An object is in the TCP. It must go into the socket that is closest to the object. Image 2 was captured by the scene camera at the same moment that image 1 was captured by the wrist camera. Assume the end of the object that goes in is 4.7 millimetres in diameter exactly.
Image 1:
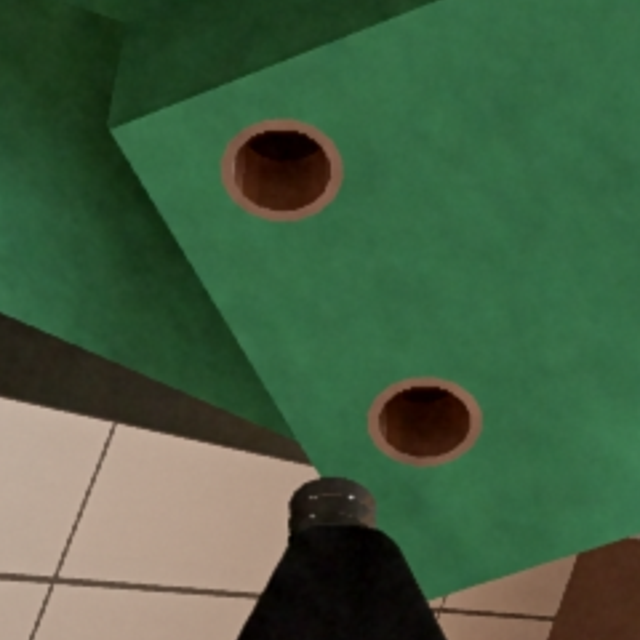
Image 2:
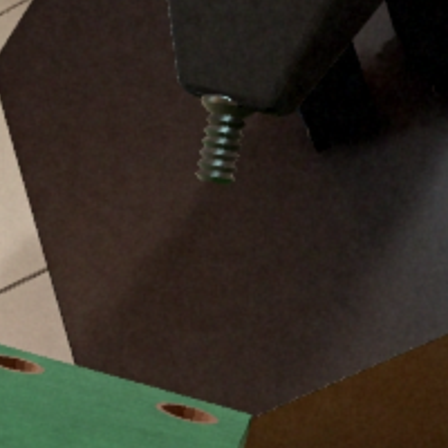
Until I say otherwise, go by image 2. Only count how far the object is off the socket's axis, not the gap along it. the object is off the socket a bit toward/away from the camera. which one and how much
toward, 2.0 mm

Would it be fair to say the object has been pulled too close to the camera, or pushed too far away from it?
pulled

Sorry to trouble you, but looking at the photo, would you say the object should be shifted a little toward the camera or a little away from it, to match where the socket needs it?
away

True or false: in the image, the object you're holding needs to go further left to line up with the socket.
False

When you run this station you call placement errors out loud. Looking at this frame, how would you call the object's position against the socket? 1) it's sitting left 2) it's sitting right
1

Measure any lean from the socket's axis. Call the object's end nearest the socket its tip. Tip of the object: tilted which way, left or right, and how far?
3° to the right

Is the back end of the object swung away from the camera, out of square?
Yes

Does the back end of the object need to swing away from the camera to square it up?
No

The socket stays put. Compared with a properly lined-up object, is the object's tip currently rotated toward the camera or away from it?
The tip is rotated 2° toward the camera.
